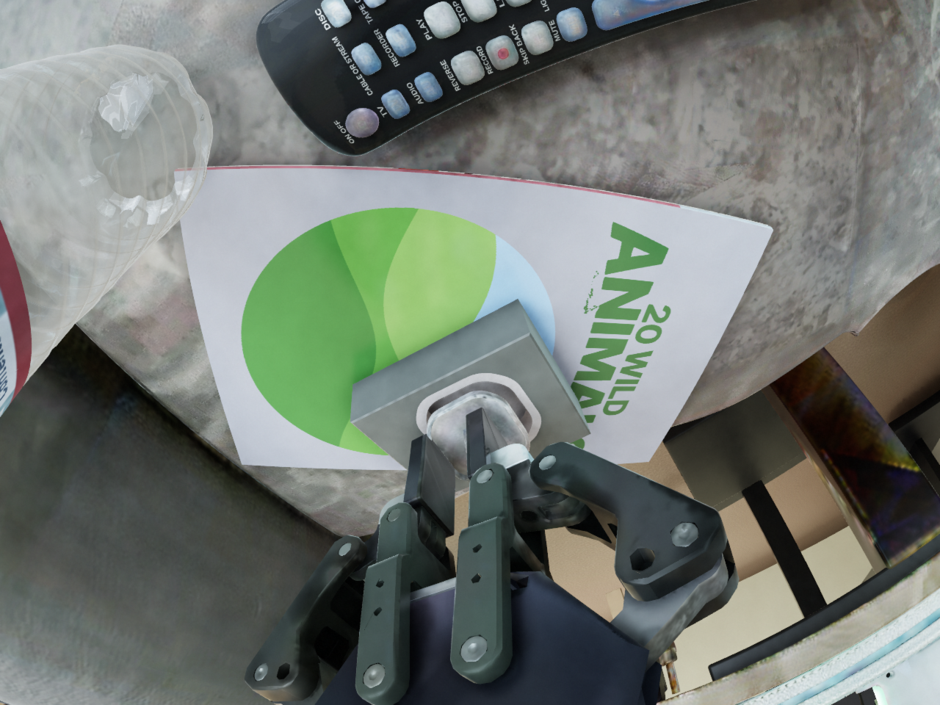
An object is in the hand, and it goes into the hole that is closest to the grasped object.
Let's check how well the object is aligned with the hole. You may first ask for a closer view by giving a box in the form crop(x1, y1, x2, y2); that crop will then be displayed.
crop(340, 310, 580, 550)
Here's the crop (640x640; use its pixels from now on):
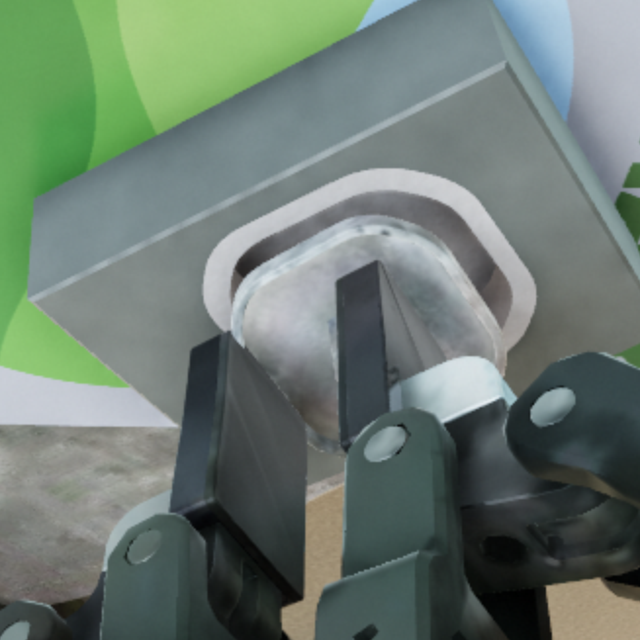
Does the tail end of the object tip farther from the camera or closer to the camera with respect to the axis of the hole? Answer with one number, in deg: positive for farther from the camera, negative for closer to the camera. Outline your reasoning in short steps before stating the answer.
If it were straight, the object would be seen about 51° from end-on
It's seen about 37° from end-on
Its tail end leans 51 - 37 = 14° closer to the camera, so its leading end points farther from the camera
Final answer: -14
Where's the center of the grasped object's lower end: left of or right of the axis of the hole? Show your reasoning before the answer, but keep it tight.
Leading end at x=369, y=338, hole at x=374, y=300
Gap along the axis ≈ 7.3 mm
Pushed straight in, it lands at x=362, y=300
Its miss has a component of 11.6 px left
Scale that way ≈ 6.74 px/mm
Offset = 11.6 / 6.74 = 1.7 mm
Final answer: Left
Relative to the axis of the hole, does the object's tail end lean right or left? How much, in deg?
0°
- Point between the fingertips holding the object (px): x=321, y=352
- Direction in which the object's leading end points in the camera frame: [-0.08, -0.44, 0.89]
